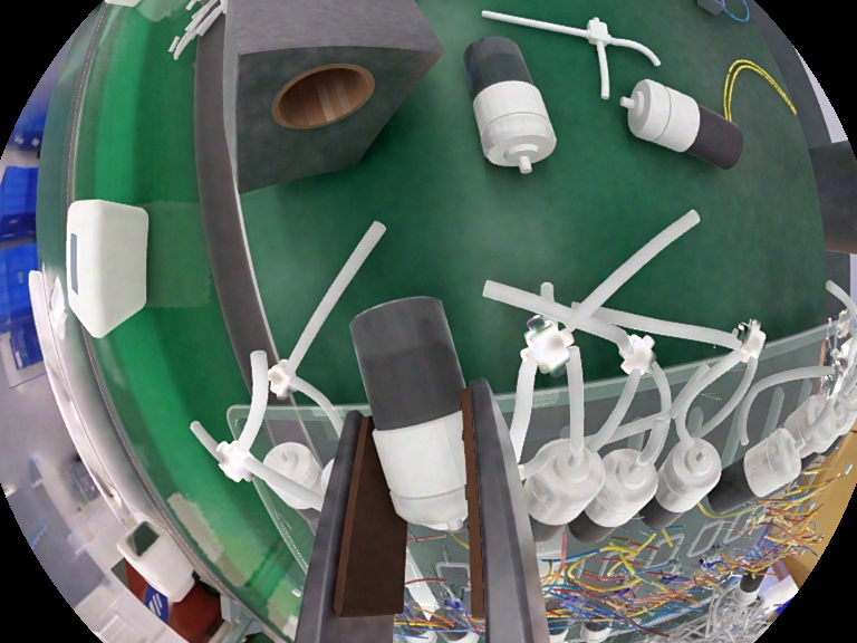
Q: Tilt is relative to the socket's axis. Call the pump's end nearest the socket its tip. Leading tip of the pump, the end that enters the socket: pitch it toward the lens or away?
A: Toward the lens

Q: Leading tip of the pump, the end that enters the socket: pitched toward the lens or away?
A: Away

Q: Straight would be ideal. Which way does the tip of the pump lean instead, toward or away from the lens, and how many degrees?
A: Away from the lens, 18°

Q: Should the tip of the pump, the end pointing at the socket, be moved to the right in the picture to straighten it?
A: No

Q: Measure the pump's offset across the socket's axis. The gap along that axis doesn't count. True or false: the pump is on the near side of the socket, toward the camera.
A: False

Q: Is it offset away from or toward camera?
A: Away

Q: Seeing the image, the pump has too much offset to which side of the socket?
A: The left

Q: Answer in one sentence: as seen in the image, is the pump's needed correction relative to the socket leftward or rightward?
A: Its needed correction is rightward.

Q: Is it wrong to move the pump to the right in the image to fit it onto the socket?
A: No
